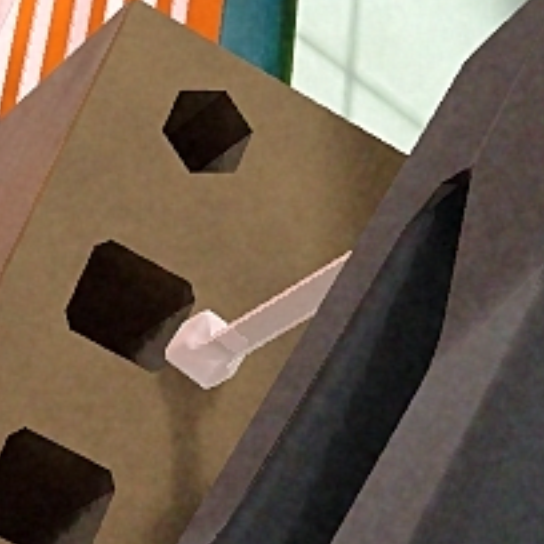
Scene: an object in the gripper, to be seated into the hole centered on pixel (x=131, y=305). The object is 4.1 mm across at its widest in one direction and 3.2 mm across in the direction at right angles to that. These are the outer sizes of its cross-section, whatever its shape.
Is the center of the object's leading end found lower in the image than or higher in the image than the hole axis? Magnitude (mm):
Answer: lower, 3.2 mm

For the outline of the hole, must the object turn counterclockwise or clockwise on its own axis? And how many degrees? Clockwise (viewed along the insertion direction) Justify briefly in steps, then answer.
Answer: Across its leading end, its midline runs from [170, 339] to [218, 375]
Matched to the hole, that would run from [168, 343] to [220, 371]
So it's rolled about 10° clockwise
So: counterclockwise, 10°

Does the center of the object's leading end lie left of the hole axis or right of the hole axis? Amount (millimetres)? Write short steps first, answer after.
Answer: Leading end at [194, 357], hole at [131, 305]
Gap along the axis ≈ 1.0 mm
Pushed straight in, it lands at [188, 360]
Its miss has a component of 61.1 px right
Scale that way ≈ 13.97 px/mm
Offset = 61.1 / 13.97 = 4.4 mm
So: right, 4.4 mm
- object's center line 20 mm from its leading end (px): [323, 279]
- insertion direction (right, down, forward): [-0.51, 0.38, 0.77]
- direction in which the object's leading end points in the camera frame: [-0.50, 0.38, 0.78]
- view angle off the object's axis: 27°
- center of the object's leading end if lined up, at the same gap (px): [136, 301]
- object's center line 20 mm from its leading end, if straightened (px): [326, 279]
